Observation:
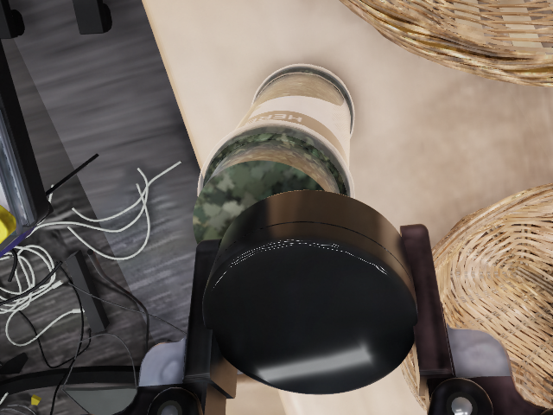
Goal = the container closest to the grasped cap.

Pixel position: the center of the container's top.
(264, 230)
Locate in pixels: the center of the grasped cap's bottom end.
(312, 271)
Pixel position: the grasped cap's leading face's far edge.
(294, 336)
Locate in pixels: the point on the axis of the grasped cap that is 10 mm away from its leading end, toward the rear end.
(309, 298)
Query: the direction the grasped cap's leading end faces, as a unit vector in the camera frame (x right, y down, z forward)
[0.12, -0.54, 0.83]
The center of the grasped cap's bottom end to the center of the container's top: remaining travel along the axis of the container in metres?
0.011 m
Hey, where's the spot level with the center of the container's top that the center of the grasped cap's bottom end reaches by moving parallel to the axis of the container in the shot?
(315, 249)
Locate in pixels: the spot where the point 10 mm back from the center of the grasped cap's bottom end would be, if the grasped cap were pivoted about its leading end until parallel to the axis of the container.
(309, 293)
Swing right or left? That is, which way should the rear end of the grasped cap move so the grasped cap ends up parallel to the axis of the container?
Left
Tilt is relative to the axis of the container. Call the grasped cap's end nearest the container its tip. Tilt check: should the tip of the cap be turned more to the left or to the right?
right
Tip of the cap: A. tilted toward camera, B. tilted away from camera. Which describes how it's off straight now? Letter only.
A
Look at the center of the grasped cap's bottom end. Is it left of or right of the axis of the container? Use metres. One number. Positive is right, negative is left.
+0.015
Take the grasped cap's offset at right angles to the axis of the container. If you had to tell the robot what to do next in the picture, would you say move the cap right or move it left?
I'd say move it left.
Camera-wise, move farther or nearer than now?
Nearer
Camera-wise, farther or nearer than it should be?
Farther
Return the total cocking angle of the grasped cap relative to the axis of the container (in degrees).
7.2
